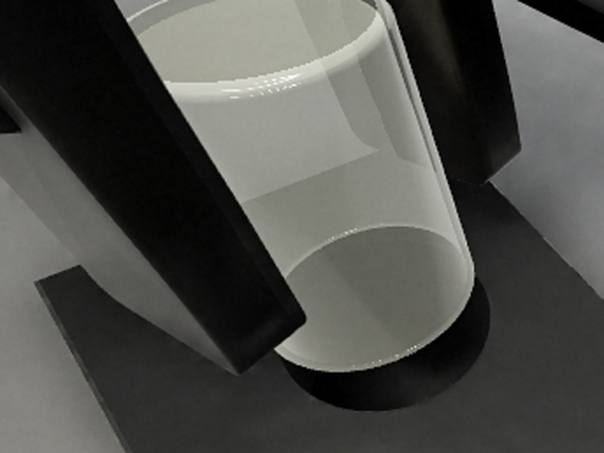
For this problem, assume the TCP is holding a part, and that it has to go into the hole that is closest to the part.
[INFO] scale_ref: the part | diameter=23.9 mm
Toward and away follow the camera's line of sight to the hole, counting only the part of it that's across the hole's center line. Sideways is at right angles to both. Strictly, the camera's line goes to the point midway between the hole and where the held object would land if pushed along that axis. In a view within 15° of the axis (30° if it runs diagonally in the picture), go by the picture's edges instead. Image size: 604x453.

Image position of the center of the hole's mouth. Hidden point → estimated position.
(389, 318)

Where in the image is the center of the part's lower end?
(373, 289)

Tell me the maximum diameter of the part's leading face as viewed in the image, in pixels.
219

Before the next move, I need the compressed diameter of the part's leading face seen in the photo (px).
139

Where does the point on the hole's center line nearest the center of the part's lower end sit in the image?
(384, 297)

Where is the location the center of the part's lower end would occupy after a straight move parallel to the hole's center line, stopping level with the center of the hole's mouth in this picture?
(377, 309)

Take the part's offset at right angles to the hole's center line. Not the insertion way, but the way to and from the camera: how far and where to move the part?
2 mm closer to the camera

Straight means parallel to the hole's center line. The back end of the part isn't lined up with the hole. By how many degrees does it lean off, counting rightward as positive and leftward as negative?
-8°

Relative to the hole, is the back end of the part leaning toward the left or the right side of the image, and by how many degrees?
Toward the left side, 8 degrees

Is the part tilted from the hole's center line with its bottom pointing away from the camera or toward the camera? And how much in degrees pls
12° toward

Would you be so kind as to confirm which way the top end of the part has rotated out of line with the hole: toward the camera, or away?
Away
